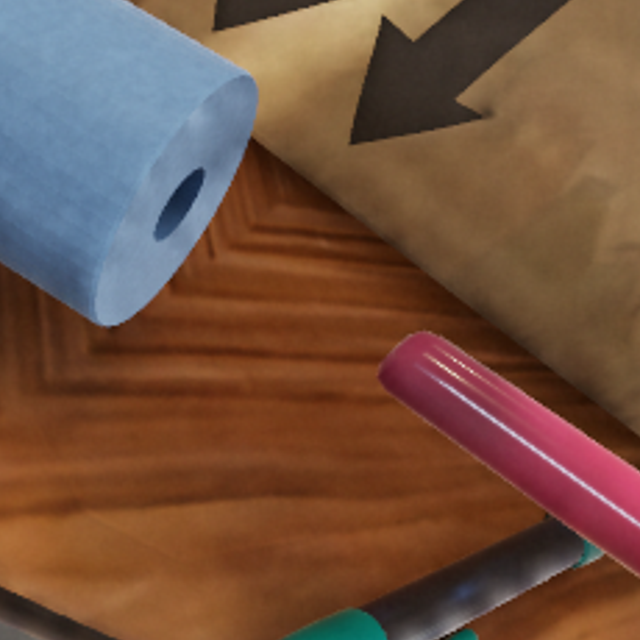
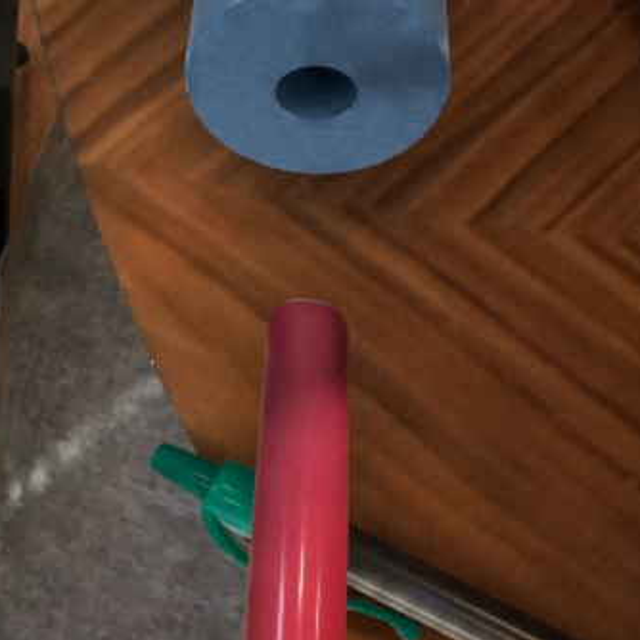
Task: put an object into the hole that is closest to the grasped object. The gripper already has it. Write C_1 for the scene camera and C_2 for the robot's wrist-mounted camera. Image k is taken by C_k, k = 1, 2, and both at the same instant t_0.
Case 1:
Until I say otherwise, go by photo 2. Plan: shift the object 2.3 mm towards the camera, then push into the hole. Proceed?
Not yet. Tilt the object's tail end 5° towards the camera, pivoting on its leading end. Then make that move, and push it straight in.
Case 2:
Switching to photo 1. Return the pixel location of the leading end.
[389, 350]
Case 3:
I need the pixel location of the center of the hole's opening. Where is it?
[179, 204]
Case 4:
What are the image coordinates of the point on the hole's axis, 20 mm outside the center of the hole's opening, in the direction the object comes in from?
[319, 291]
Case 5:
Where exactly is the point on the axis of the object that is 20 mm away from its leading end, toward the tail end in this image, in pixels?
[531, 451]
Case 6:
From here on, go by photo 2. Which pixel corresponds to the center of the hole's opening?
[315, 93]
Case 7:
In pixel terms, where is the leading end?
[308, 303]
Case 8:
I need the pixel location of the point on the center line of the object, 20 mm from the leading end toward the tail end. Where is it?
[300, 469]
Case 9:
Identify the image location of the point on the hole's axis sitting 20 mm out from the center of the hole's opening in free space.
[310, 218]
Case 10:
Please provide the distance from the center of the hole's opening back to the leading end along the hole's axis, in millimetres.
30.5
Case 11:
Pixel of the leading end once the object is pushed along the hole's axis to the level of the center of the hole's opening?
[316, 105]
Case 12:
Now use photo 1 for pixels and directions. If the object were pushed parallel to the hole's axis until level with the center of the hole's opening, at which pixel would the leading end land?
[175, 218]
